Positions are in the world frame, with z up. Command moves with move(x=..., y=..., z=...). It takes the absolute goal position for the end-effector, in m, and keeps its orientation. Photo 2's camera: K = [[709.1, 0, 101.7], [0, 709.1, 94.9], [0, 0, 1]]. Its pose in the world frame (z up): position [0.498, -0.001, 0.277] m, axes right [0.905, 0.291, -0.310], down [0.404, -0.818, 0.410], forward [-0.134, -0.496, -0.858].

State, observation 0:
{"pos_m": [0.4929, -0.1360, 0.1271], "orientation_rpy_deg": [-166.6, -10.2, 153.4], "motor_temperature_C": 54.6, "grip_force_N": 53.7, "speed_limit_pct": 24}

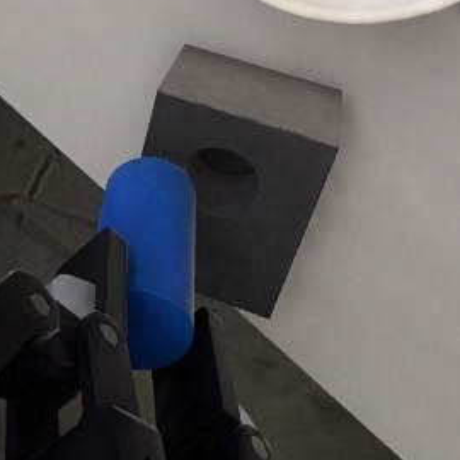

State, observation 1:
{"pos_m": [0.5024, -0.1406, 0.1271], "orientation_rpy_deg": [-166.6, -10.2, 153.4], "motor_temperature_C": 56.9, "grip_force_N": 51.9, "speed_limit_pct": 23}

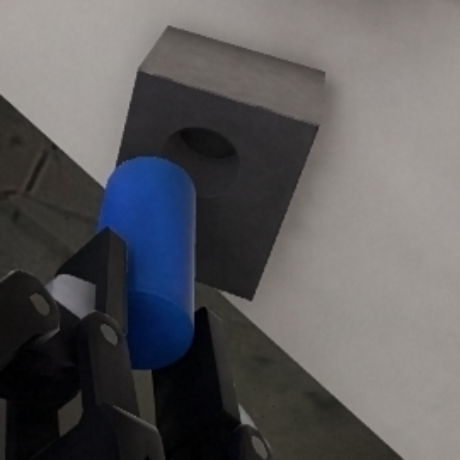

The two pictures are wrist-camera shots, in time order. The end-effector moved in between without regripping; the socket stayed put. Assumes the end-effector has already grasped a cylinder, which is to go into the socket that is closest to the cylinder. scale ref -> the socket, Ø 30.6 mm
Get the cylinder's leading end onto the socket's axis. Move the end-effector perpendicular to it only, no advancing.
move(x=0.5140, y=-0.1436, z=0.1271)

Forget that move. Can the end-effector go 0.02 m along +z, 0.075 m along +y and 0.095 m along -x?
move(x=0.4074, y=-0.0656, z=0.1471)

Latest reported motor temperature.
56.9 C

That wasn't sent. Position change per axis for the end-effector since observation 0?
[0.0095, -0.0046, 0.0000]
